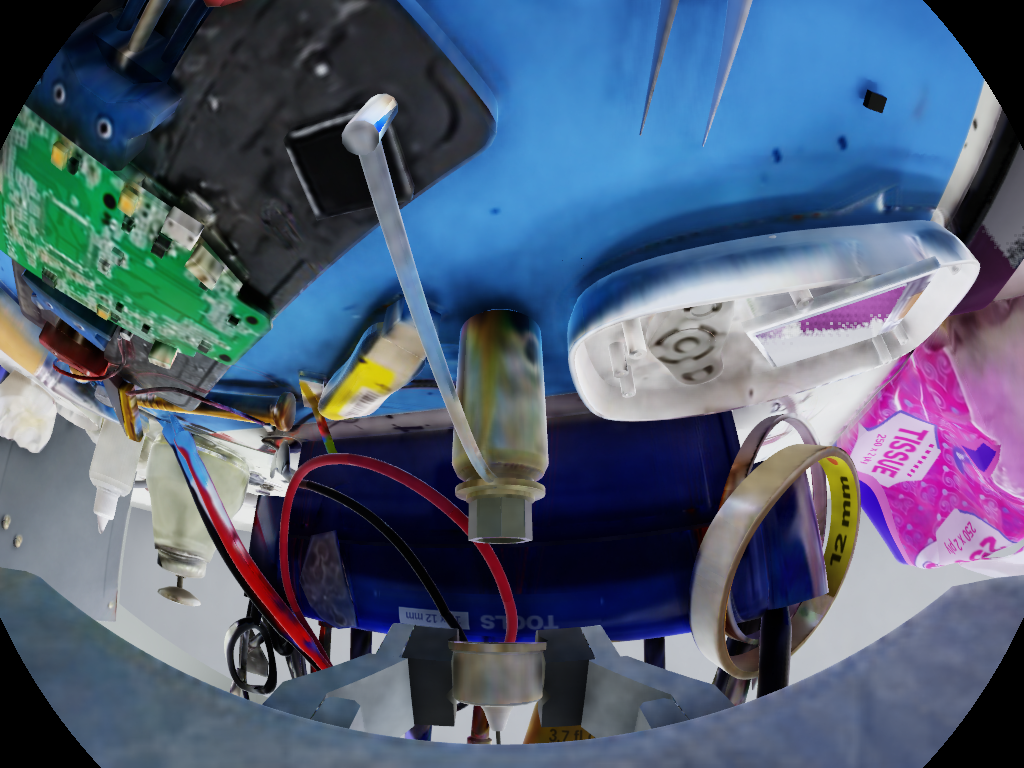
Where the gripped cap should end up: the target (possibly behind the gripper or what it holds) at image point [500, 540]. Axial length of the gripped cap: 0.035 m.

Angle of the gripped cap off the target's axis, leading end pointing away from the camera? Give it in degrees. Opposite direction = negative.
7
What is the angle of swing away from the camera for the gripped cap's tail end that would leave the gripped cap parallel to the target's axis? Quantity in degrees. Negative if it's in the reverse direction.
7
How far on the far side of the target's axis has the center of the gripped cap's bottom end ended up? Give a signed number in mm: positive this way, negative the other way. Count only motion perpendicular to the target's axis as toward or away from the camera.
-1.9
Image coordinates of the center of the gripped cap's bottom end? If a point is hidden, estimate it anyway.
(497, 643)
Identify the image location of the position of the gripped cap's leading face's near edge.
(497, 644)
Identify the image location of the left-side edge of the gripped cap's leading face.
(448, 641)
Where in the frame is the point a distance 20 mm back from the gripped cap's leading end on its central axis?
(497, 733)
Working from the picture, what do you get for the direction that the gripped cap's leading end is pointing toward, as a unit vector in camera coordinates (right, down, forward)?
[-0.01, -0.80, 0.60]
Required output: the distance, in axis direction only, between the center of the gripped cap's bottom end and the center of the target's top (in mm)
22.3 mm
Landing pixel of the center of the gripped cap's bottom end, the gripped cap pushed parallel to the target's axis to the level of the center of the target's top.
(496, 539)
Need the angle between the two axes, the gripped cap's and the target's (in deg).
7°
